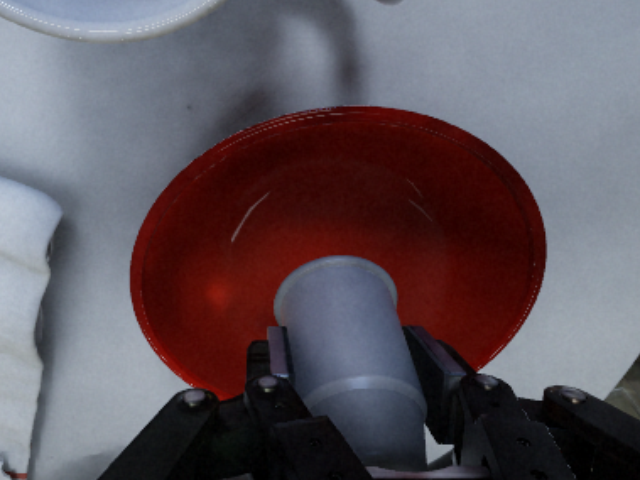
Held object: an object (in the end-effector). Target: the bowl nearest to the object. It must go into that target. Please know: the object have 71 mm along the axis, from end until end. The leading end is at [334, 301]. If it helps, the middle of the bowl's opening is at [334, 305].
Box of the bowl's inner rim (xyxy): [142, 122, 535, 418]
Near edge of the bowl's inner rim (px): [299, 127]
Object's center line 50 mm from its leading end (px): [358, 417]
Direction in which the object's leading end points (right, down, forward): [-0.01, -0.57, 0.82]
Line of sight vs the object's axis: 43.4°
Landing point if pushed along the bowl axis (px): [332, 293]
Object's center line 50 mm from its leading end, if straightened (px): [357, 417]
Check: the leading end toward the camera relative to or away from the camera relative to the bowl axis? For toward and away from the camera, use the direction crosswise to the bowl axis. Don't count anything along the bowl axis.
Toward
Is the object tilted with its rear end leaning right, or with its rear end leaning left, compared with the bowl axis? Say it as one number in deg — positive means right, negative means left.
0.6
